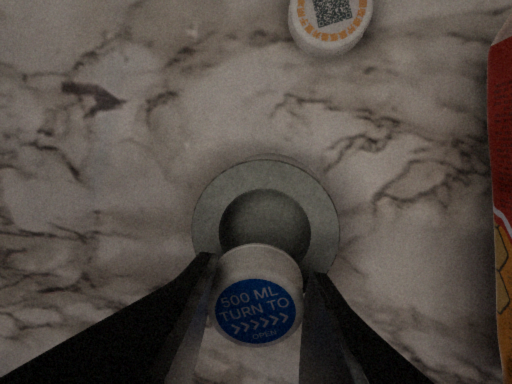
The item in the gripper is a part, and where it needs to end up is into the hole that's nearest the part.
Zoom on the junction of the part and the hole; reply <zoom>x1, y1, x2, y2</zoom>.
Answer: <zoom>110, 94, 400, 384</zoom>
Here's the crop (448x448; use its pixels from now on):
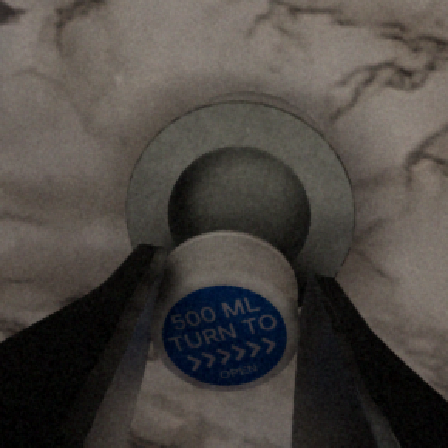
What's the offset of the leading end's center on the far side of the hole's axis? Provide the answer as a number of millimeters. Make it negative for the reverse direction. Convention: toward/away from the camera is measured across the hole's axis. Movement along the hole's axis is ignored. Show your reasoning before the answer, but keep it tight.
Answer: Leading end at x=226, y=291, hole at x=238, y=216
Gap along the axis ≈ 5.1 mm
Pushed straight in, it lands at x=228, y=281
Its miss has a component of 65.8 px away from the camera
Scale that way ≈ 4.17 px/mm
Offset = 65.8 / 4.17 = 15.8 mm
=> 15.8
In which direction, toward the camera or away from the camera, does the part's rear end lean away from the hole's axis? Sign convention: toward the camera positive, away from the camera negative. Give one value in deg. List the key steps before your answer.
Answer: If it were straight, the part would be seen about 25° from end-on
It's seen about 36° from end-on
Its rear end leans 36 - 25 = 11° away from the camera, so its leading end points toward the camera
=> -11
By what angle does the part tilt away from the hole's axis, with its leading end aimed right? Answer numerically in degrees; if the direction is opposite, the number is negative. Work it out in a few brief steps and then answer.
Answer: Leading end at x=226, y=291
10 mm back along its center line: x=225, y=321
If it were straight, that would be at x=222, y=312
The difference has a component of 4.7 px right
At about 4.92 px/mm, that's 4.7 / 4.92 = 1.0 mm
Its rear end leans asin(1.0 / 10) = 6° that way, so its leading end points left
=> -6
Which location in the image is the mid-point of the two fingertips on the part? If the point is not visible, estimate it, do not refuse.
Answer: x=222, y=322
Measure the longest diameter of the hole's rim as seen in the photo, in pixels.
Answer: 143 px
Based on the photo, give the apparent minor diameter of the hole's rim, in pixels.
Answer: 137 px
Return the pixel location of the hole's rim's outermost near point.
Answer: x=252, y=147
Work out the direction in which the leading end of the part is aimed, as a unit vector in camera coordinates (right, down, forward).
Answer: [0.03, -0.37, 0.93]
